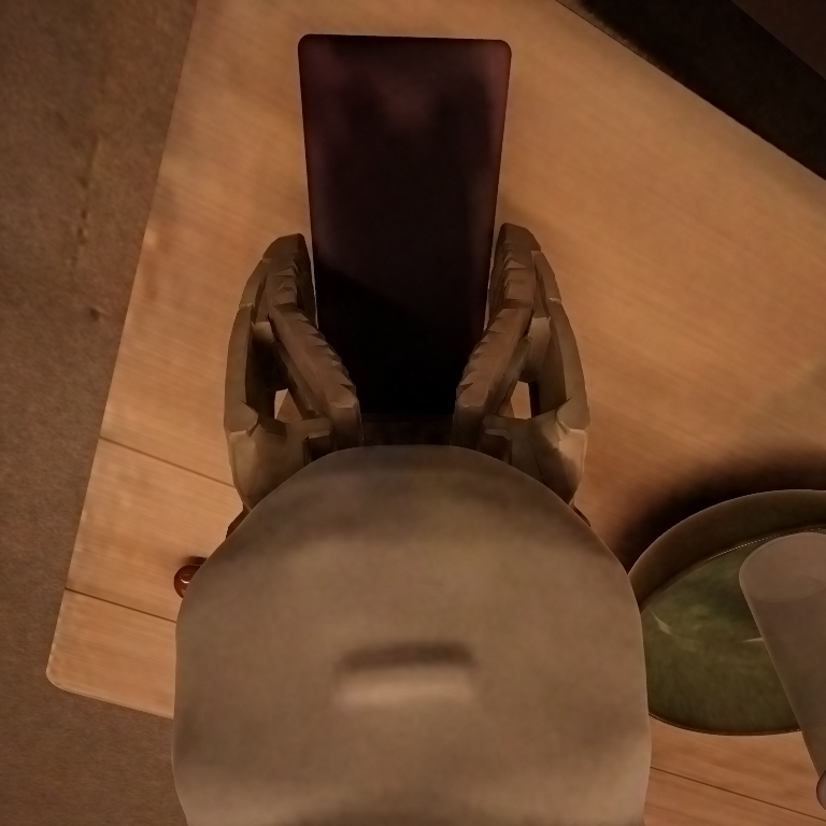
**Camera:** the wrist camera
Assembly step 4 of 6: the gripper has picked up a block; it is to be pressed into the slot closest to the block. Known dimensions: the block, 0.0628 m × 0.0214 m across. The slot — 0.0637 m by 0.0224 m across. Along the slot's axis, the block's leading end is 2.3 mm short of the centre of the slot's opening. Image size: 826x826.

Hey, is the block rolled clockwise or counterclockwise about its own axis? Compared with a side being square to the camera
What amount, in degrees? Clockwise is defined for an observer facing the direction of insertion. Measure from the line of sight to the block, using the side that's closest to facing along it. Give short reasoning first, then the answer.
Across its leading end, its midline runs from (328, 402) to (471, 404)
Square to the camera, that would run from (328, 402) to (471, 404)
So it's rolled about 0°
=> 0 degrees
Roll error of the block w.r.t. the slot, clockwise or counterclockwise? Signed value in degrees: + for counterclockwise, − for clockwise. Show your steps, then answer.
Across its leading end, its midline runs from (328, 402) to (471, 404)
Matched to the slot, that would run from (328, 401) to (471, 405)
So it's rolled about 1° counterclockwise
=> 1
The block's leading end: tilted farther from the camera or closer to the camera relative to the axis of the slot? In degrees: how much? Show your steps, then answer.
Leading end at (400, 403)
50 mm back along its center line: (401, 290)
If it were straight, that would be at (394, 291)
The difference has a component of 0.2 px farther from the camera
At about 0.94 px/mm, that's 0.2 / 0.94 = 0.2 mm
Its back end leans asin(0.2 / 50) = 0° that way
=> 0 degrees
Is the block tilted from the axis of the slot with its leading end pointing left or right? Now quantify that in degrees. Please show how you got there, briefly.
Leading end at (400, 403)
50 mm back along its center line: (401, 290)
If it were straight, that would be at (394, 291)
The difference has a component of 7.4 px right
At about 2.65 px/mm, that's 7.4 / 2.65 = 2.8 mm
Its back end leans asin(2.8 / 50) = 3° that way, so its leading end points left
=> left, 3 degrees
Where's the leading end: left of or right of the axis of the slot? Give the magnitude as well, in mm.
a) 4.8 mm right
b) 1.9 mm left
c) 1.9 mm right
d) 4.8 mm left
b
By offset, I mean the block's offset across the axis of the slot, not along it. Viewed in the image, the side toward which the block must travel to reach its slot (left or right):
Right
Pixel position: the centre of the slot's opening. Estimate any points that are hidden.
(404, 407)
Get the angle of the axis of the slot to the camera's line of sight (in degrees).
58 degrees
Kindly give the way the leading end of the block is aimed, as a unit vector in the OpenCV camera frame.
[-0.03, 0.84, 0.54]
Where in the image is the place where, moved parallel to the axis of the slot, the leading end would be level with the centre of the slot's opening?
(400, 408)
